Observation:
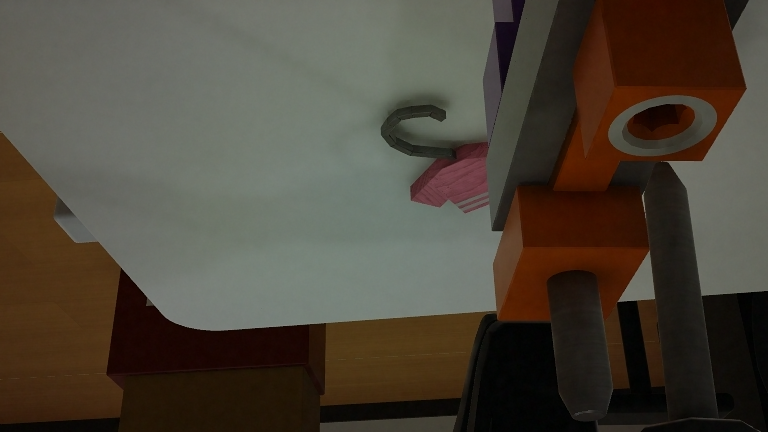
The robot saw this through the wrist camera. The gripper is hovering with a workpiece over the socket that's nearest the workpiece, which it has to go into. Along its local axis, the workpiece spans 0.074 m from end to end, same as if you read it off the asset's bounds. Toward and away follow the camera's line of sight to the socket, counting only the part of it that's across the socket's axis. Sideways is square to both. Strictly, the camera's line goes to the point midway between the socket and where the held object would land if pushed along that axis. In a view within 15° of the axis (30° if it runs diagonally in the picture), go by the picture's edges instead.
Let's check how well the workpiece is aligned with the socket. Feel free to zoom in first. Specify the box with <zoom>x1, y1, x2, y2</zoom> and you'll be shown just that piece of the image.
<zoom>458, 70, 768, 380</zoom>
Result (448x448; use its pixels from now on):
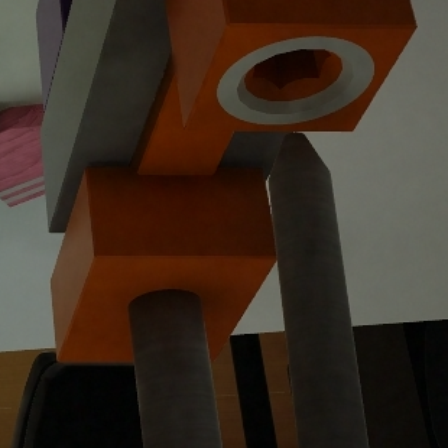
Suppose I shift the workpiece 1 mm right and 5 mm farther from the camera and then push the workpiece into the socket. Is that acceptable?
Not yet. That move goes the wrong way. Swing the workpiece's tail end 3 deg right, pivoting on its leading end. Move the workpiece 1 mm right and 5 mm closer to the camera. Then guide it straight in.
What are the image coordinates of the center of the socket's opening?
(294, 82)
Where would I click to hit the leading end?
(294, 135)
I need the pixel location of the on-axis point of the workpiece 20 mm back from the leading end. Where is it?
(316, 316)
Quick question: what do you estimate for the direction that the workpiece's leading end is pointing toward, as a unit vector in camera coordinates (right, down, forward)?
[0.04, -0.87, 0.49]
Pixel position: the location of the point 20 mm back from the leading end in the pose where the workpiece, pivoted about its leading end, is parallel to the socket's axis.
(329, 315)
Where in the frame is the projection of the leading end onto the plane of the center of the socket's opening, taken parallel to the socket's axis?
(289, 113)
